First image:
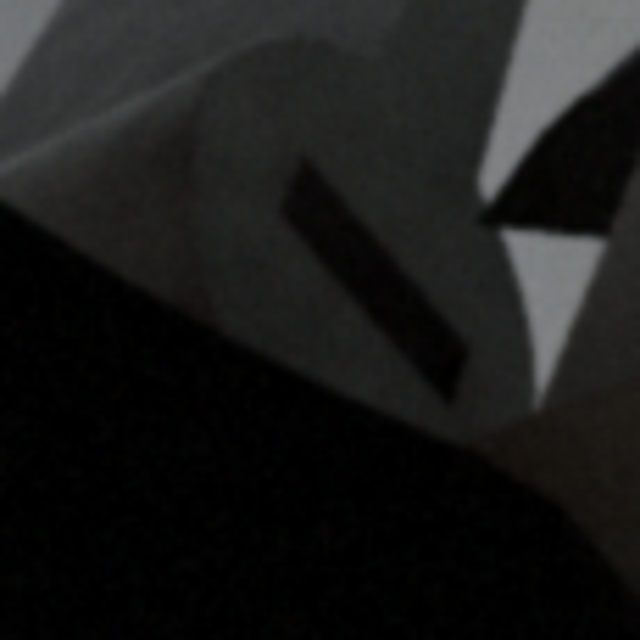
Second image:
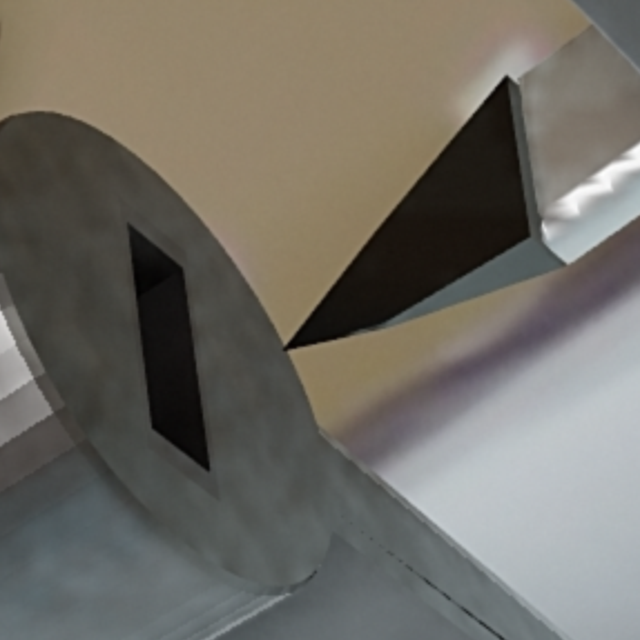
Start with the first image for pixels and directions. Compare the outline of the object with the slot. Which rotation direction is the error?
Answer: Clockwise

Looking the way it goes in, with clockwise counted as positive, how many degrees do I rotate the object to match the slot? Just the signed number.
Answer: -6

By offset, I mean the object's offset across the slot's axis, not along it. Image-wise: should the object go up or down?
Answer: Down

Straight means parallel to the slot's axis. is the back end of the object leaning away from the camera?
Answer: no

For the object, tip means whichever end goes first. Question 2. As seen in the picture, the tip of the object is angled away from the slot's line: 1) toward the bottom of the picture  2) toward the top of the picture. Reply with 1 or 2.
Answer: 2

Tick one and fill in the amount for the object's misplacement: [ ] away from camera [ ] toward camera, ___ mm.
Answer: Away from camera, 3.6 mm
